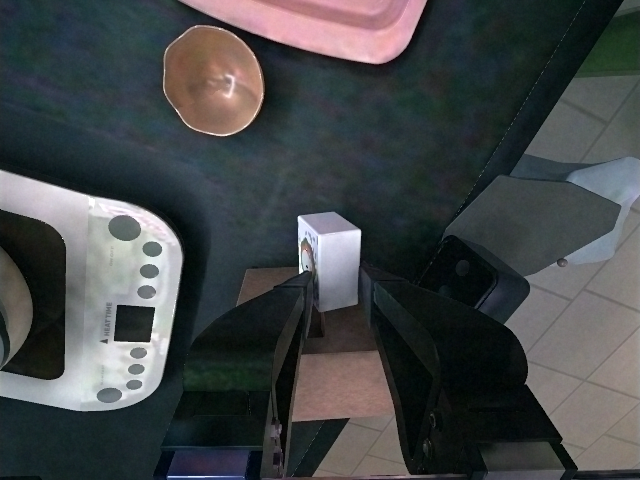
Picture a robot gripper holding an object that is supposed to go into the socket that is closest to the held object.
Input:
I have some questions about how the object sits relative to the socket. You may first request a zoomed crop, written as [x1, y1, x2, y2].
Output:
[240, 220, 410, 390]
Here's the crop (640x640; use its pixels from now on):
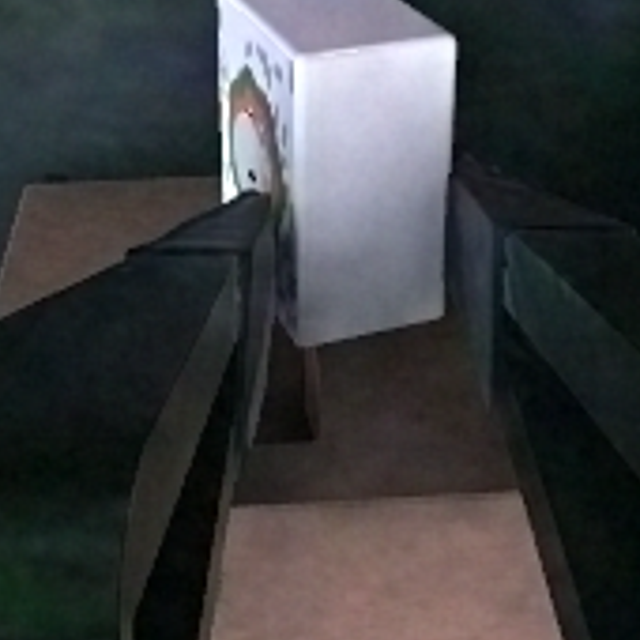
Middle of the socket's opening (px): (235,367)
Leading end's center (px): (328,276)
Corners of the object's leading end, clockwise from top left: (222,238), (353,214), (447,320), (297,353)
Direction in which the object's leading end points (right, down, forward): [0.00, 0.93, 0.37]
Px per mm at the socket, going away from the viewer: 4.8
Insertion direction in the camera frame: [0.01, 0.91, 0.42]
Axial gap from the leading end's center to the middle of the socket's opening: 12.1 mm
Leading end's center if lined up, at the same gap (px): (231,289)
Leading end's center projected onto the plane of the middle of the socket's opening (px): (328,353)
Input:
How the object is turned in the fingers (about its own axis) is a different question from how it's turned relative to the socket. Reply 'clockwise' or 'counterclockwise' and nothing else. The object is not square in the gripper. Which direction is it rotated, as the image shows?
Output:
counterclockwise
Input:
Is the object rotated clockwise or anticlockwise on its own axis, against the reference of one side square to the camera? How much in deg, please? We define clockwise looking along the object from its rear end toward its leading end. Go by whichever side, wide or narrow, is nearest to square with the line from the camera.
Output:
Anticlockwise, 22 degrees
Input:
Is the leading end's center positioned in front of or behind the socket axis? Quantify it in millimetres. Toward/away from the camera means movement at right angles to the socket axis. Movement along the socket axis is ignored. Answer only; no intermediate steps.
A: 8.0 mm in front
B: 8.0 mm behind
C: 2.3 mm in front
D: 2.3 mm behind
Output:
D
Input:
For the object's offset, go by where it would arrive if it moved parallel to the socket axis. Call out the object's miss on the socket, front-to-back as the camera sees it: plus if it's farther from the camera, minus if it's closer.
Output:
+2.3 mm
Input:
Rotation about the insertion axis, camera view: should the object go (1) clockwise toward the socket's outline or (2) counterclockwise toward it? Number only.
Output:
1
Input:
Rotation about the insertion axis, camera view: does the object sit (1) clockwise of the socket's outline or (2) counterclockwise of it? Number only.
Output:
2
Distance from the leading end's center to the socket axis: 12.6 mm
